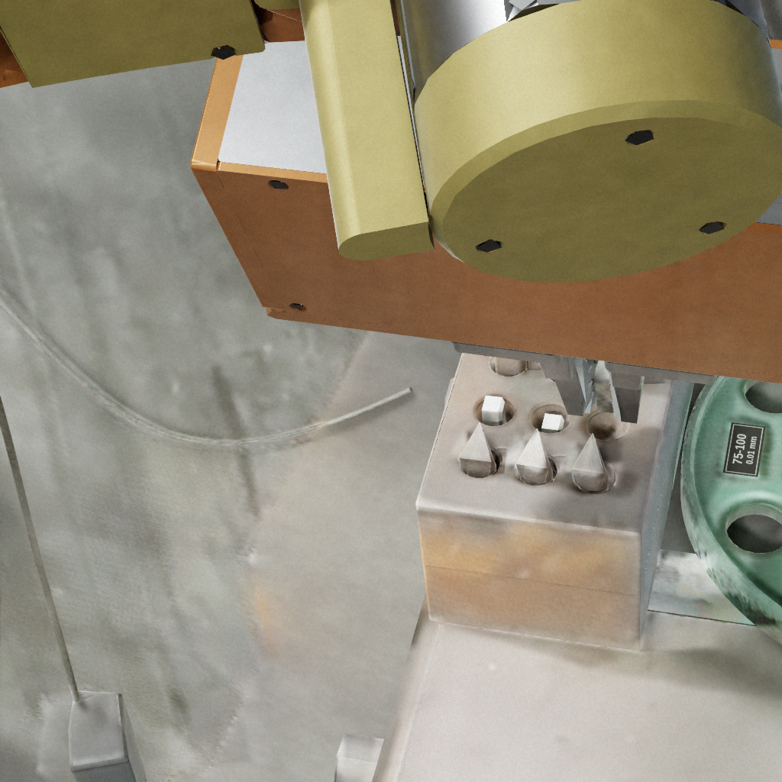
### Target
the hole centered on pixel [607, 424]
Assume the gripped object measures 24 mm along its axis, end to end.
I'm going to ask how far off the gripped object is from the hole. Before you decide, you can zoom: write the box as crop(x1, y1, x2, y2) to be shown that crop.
crop(470, 310, 670, 510)
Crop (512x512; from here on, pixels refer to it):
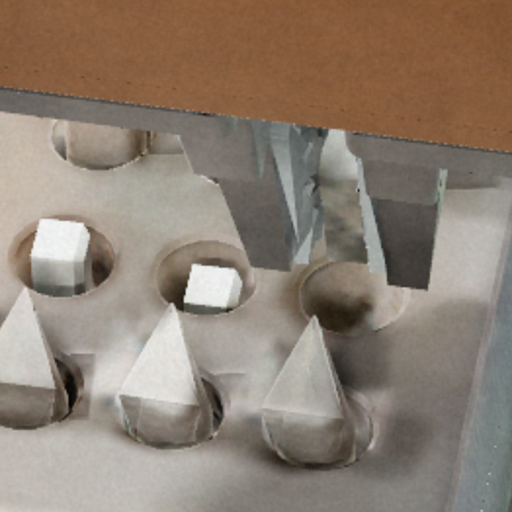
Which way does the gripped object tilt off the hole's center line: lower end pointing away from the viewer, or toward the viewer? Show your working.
If it were straight, the gripped object would be seen about 43° from end-on
It's seen about 23° from end-on
Its upper end leans 43 - 23 = 20° toward the viewer, so its lower end points away from the viewer
Answer: Away
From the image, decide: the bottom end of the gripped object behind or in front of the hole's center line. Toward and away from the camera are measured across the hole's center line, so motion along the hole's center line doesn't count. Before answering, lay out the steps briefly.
Lower end at [357, 237], hole at [352, 292]
Gap along the axis ≈ 15.8 mm
Pushed straight in, it lands at [357, 331]
Its miss has a component of 39.0 px toward the viewer
Scale that way ≈ 6.52 px/mm
Offset = 39.0 / 6.52 = 6.0 mm
Answer: In front
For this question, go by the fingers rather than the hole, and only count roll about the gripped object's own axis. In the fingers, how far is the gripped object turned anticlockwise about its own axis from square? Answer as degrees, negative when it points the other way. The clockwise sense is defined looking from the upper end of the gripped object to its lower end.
+2
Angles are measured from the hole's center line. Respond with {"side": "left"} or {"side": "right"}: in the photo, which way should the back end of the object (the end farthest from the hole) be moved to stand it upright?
{"side": "right"}
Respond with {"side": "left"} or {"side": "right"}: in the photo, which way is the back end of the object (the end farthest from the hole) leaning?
{"side": "left"}
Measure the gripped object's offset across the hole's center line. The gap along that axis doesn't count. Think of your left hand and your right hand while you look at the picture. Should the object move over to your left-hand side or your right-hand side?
It should move over to the left-hand side.
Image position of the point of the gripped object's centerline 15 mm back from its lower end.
[352, 184]
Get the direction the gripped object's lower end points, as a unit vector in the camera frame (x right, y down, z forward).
[0.14, 0.39, 0.91]
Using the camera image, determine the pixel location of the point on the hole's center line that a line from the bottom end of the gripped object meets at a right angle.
[352, 198]
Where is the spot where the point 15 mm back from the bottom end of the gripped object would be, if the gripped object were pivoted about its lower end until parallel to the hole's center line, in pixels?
[357, 145]
